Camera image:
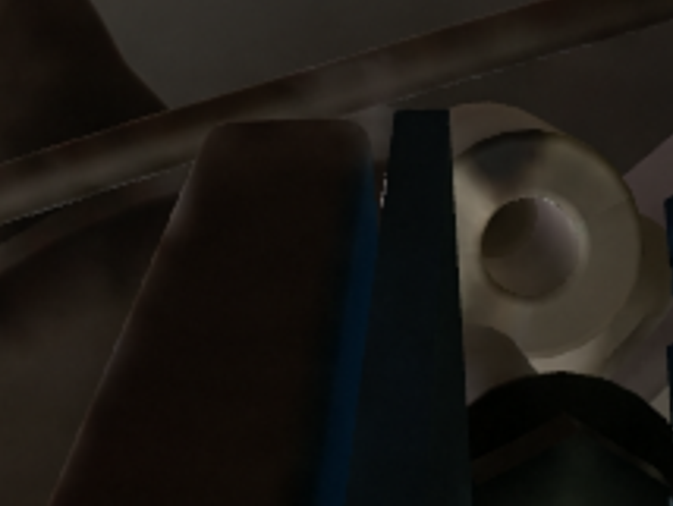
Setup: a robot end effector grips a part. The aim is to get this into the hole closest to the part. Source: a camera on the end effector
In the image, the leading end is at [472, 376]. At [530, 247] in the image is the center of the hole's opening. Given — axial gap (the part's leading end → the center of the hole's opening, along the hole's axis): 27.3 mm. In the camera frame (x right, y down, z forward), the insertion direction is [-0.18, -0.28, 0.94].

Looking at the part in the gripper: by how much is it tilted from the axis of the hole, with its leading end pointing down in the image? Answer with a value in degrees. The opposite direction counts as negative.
0

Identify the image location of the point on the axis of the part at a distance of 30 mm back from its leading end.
[543, 493]

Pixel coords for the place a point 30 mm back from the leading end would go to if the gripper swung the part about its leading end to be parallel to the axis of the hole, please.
[545, 497]

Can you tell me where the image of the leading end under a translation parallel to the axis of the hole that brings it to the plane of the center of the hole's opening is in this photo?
[429, 303]

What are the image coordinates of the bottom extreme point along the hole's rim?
[531, 297]

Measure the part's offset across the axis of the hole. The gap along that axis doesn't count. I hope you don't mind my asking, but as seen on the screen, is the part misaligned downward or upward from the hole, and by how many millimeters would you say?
Downward, 3 mm
